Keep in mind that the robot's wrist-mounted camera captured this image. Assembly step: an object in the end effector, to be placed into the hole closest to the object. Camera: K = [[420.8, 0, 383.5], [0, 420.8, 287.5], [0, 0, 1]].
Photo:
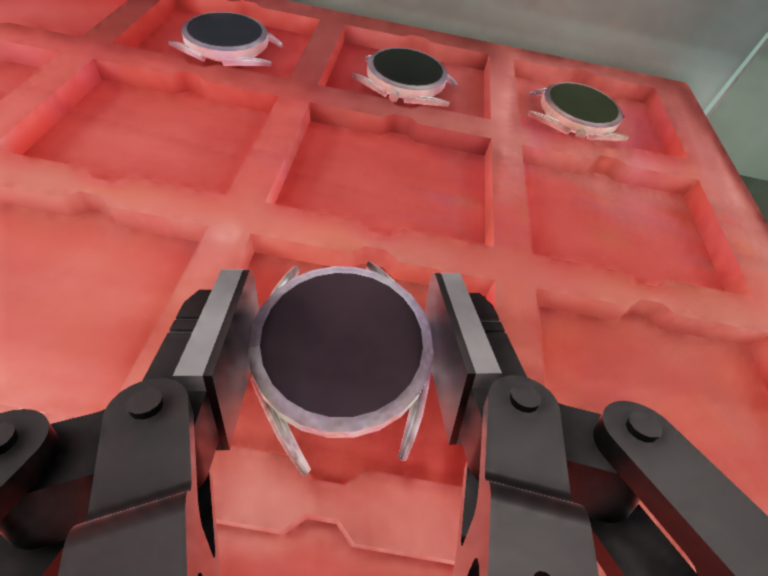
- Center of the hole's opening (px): (356, 343)
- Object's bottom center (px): (342, 355)
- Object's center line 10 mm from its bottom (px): (343, 338)
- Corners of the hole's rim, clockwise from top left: (254, 224), (495, 271), (501, 512), (152, 449)
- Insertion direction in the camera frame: [-0.13, 0.58, 0.81]
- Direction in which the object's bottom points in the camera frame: [-0.10, 0.57, 0.82]
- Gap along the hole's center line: 15 mm
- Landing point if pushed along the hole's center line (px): (339, 378)
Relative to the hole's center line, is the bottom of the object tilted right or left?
Right
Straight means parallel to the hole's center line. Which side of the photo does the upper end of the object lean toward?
The left.
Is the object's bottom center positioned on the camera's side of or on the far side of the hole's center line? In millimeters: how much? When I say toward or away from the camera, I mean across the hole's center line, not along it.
12 mm to the camera's side
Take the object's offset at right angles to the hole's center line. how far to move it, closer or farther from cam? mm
farther, 12 mm
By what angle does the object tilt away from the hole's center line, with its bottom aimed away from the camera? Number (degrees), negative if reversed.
1
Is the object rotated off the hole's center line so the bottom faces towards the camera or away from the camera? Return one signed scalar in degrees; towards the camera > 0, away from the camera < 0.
-1
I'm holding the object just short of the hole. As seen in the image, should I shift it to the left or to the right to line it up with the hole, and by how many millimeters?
To the right, 4 mm
